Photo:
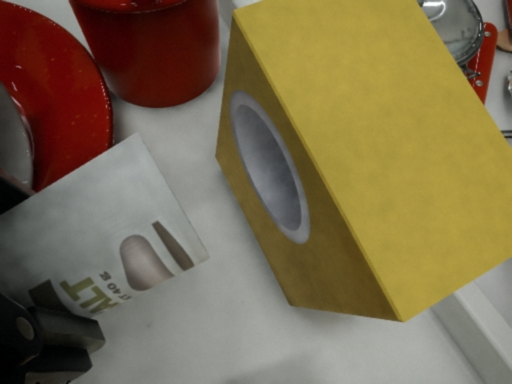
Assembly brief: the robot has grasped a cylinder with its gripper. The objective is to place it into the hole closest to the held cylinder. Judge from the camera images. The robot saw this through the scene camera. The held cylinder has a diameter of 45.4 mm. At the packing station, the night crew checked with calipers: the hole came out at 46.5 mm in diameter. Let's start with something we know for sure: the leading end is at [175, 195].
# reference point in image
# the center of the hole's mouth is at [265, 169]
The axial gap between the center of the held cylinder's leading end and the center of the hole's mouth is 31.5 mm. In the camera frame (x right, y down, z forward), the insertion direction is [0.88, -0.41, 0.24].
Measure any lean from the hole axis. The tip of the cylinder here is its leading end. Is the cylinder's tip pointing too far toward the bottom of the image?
No
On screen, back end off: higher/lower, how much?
Lower, 5°
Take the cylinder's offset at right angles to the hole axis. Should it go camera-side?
No.
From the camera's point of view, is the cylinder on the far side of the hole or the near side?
The near side
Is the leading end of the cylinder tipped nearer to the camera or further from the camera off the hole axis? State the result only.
nearer
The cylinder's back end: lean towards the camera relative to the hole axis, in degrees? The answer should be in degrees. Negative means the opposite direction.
-3
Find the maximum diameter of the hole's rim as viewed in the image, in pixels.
137
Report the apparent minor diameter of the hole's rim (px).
39
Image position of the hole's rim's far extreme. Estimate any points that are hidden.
[250, 175]
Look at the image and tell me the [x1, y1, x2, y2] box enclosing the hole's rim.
[235, 104, 301, 230]
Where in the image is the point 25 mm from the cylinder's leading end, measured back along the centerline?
[102, 235]
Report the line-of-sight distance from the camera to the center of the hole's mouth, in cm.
13.4 cm
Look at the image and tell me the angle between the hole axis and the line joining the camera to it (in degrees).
74
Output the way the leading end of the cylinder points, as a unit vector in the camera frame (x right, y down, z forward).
[0.85, -0.49, 0.18]
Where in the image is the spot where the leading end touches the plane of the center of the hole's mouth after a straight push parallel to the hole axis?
[262, 157]
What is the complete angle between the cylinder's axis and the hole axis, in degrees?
6
